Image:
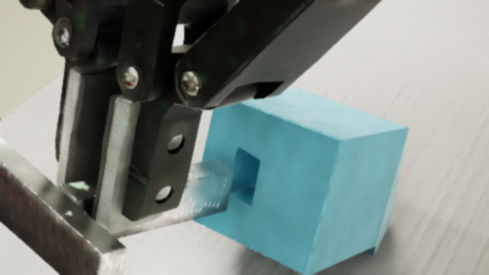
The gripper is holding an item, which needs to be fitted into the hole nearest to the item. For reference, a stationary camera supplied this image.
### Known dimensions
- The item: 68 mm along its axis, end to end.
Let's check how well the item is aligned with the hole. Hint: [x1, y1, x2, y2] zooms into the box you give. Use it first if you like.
[150, 120, 290, 260]
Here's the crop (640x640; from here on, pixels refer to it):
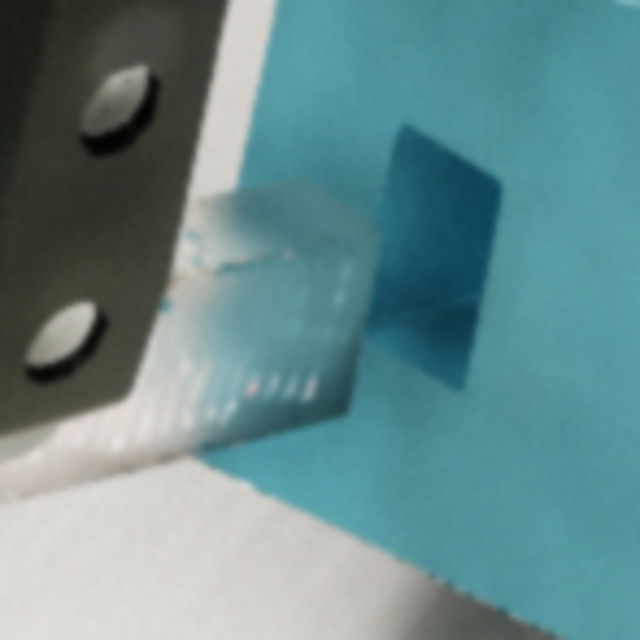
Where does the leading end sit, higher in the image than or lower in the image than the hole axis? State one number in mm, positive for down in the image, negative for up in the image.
1
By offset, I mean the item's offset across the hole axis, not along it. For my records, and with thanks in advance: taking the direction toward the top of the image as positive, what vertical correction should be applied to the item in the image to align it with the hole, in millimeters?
+1 mm
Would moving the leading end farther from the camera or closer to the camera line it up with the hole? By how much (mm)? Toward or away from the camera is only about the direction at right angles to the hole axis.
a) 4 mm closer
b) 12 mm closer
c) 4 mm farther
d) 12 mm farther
a
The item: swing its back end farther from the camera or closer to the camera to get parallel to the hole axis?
Closer
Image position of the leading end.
[328, 294]
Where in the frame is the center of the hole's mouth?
[431, 257]
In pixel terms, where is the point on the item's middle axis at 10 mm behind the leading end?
[224, 315]
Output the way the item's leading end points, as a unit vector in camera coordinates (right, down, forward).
[0.65, -0.09, 0.75]
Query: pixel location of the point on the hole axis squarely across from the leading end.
[370, 271]
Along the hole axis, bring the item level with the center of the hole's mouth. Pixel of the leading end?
[390, 280]
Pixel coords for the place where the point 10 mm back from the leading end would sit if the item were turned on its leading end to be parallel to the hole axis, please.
[236, 315]
